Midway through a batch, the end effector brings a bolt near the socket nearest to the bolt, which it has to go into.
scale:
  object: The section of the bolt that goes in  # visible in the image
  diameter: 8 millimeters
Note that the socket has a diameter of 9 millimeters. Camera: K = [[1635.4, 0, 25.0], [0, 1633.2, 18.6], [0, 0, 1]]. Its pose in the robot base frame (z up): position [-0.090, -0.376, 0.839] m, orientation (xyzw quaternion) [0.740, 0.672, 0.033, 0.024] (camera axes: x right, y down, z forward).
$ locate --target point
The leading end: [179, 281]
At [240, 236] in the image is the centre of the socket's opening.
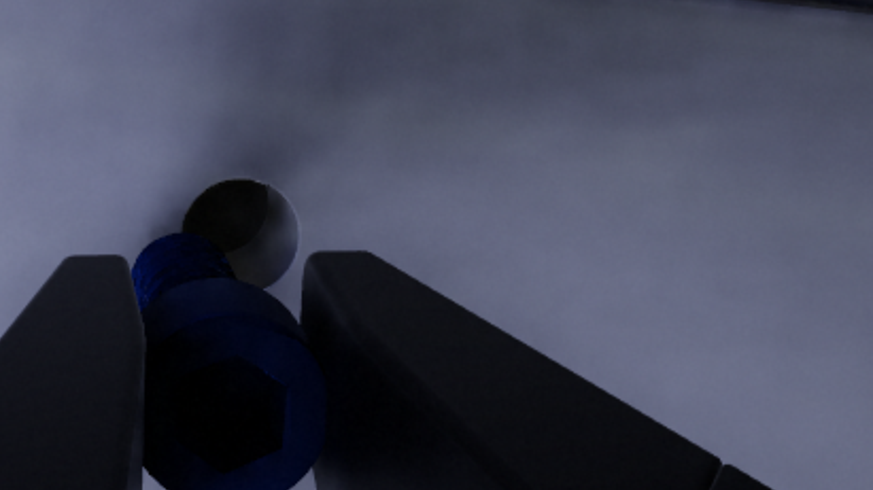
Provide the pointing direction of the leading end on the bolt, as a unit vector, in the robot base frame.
[-0.04, 0.01, -1.00]
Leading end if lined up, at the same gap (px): [241, 238]
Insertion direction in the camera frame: [-0.02, -0.08, 1.00]
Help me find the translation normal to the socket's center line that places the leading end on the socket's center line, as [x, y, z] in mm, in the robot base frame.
[-2.9, 5.1, 0.0]
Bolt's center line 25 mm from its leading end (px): [222, 393]
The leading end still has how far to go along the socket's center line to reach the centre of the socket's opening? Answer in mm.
Unclear when looking along the axis: probably 0 to 11 mm. A side view would help.
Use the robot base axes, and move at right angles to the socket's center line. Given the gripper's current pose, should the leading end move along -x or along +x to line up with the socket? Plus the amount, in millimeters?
-x, 3 mm
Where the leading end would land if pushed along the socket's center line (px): [179, 279]
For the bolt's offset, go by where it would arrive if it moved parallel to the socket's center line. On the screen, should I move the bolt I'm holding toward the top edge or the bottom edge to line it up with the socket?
top
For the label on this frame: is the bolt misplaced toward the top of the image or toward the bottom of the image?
Bottom
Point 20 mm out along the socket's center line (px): [285, 301]
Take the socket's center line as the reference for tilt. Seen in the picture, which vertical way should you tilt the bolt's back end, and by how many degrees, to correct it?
Up, 3°
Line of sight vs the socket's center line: 15°
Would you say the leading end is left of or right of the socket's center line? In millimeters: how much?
Left, 5 mm
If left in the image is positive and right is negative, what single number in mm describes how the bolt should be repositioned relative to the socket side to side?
-5 mm
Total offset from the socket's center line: 6 mm
